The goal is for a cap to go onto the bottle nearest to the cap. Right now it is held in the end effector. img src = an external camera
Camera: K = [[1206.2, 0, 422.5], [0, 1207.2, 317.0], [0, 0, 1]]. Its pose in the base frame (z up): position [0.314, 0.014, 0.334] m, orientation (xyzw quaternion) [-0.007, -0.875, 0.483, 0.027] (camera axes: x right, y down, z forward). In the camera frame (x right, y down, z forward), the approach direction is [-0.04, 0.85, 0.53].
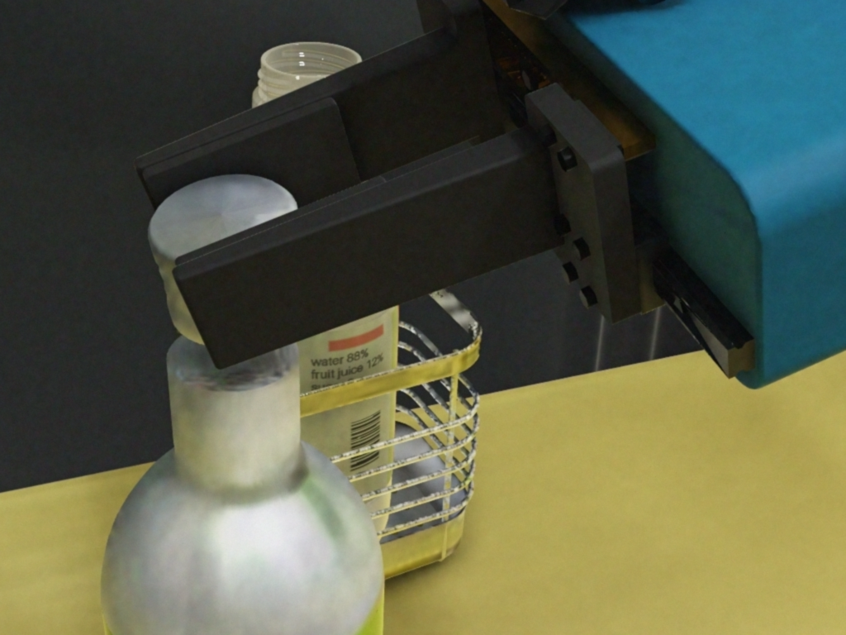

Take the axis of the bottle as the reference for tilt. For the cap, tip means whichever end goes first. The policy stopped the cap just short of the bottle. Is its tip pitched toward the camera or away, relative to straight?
Its tip is pitched away from the camera.
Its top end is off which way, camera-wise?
Toward the camera.
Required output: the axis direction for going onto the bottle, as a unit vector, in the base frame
[0.00, 0.00, -1.00]
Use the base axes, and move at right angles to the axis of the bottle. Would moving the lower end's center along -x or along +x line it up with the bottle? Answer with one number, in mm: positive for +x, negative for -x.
2.1
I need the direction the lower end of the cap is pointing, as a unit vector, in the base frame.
[-0.13, -0.15, -0.98]
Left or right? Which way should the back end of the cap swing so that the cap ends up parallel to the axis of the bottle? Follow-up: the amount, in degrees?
8.3° right
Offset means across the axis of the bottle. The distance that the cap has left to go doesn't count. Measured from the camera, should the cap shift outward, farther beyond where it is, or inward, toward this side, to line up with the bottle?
Inward
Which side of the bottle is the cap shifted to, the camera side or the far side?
The far side, 2.3 mm.
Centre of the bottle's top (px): (233, 355)
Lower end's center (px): (242, 303)
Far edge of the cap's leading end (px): (238, 260)
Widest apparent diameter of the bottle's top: 132 px
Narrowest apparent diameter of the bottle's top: 73 px
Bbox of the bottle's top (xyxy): [166, 320, 298, 393]
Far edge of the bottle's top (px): (231, 319)
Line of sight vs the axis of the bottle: 56.2°
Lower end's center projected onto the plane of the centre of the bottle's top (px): (244, 348)
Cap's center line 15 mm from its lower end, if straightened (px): (239, 238)
